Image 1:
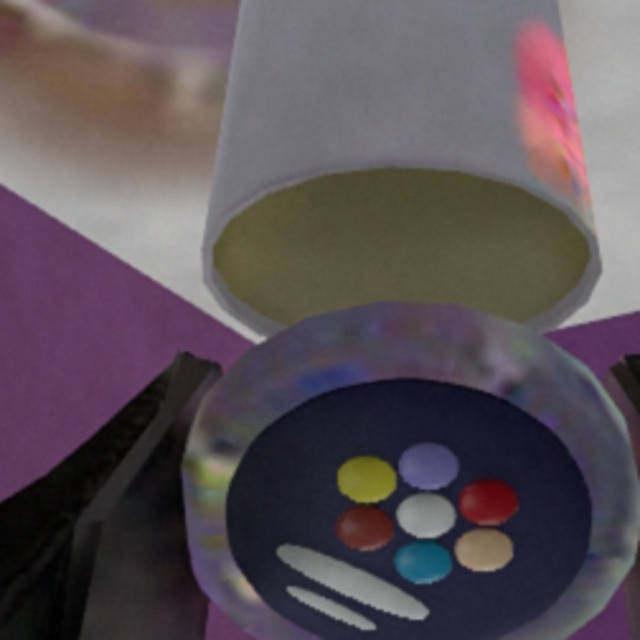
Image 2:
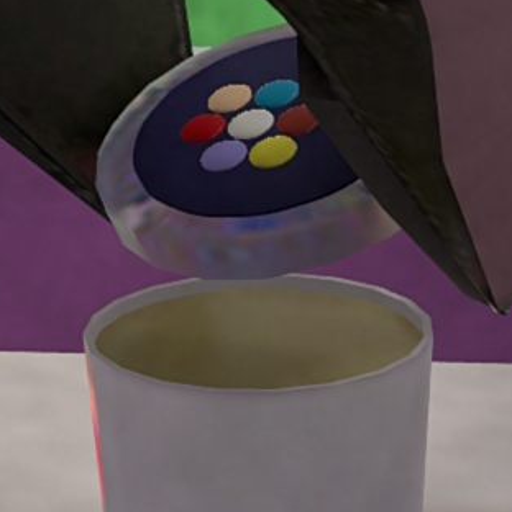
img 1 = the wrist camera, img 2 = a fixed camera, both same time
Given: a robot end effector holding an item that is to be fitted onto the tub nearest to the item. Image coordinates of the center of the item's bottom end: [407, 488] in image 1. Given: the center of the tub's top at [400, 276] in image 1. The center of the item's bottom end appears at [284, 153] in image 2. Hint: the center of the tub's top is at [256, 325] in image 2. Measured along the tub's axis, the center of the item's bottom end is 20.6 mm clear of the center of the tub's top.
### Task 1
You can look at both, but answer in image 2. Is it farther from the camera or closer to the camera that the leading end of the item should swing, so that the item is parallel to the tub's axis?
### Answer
Closer

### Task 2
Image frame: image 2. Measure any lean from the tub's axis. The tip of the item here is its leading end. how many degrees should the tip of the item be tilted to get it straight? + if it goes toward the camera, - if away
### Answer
+23°

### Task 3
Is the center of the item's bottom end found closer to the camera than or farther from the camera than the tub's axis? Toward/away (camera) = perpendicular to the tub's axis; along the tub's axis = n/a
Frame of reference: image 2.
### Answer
Farther

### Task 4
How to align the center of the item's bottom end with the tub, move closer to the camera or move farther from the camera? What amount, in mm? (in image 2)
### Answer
7.5 mm closer

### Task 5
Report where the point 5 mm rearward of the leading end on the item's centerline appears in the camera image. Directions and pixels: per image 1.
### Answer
[407, 523]

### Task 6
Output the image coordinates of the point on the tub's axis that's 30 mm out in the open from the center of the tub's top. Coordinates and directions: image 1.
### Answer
[401, 552]

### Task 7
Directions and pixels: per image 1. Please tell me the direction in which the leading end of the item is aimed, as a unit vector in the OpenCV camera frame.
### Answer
[0.03, -0.46, 0.89]

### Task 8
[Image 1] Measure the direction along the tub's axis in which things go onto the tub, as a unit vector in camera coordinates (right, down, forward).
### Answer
[0.01, -0.81, 0.59]

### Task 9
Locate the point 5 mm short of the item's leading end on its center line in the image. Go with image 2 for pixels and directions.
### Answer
[274, 122]

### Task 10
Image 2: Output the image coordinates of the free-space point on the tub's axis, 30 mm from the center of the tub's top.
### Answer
[250, 92]

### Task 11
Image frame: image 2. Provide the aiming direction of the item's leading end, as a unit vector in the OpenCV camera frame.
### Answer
[0.32, 0.75, 0.57]

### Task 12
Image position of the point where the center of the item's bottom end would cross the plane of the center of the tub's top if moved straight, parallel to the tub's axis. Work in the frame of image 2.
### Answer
[287, 305]

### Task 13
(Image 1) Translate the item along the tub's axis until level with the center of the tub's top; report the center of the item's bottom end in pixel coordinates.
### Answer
[406, 313]

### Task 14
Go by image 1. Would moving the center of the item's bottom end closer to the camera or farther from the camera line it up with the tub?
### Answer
Closer

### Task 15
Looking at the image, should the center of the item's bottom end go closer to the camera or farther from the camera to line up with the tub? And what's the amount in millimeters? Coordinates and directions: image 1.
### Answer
8.5 mm closer
